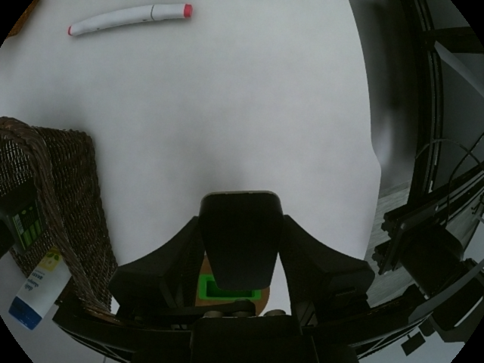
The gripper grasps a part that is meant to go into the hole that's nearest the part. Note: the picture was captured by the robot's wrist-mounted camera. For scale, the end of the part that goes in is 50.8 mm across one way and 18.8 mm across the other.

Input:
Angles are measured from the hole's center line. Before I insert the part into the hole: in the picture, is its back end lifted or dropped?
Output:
Lifted
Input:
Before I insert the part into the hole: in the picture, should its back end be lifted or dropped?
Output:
Dropped
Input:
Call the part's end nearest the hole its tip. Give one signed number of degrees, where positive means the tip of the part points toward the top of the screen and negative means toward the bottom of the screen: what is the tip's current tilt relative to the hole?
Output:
-12
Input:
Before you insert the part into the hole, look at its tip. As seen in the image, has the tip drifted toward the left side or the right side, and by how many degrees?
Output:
The right side, 8 degrees
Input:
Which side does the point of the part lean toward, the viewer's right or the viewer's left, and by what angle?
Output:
The viewer's right, 8°
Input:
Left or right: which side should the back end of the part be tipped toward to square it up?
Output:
Right
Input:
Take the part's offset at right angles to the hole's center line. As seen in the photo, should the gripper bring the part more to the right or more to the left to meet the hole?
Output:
It should bring it more to the left.
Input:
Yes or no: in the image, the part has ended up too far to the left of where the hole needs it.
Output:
No
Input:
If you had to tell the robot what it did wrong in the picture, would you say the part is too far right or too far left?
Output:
I'd say it's too far right.
